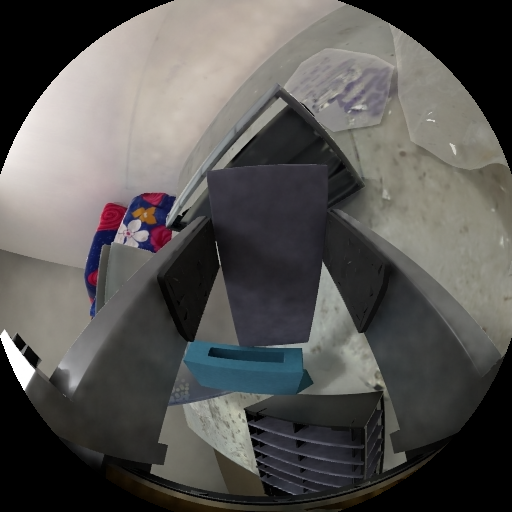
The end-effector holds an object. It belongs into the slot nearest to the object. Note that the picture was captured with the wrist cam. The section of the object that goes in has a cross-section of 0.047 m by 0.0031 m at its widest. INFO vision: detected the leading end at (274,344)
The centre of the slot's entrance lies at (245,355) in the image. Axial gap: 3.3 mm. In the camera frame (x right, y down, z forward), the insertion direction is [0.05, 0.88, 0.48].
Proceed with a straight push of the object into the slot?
Not yet. Twist the object 6° clockwise, as seen from its tail end. Shift the object 19.4 mm left and 5.4 mm toward the camera. Then slide it straight in.
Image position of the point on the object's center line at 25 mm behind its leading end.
(273,321)
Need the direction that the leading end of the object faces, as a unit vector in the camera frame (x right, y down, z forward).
[0.07, 0.87, 0.49]
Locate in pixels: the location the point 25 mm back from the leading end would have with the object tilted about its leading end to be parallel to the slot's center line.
(274,320)
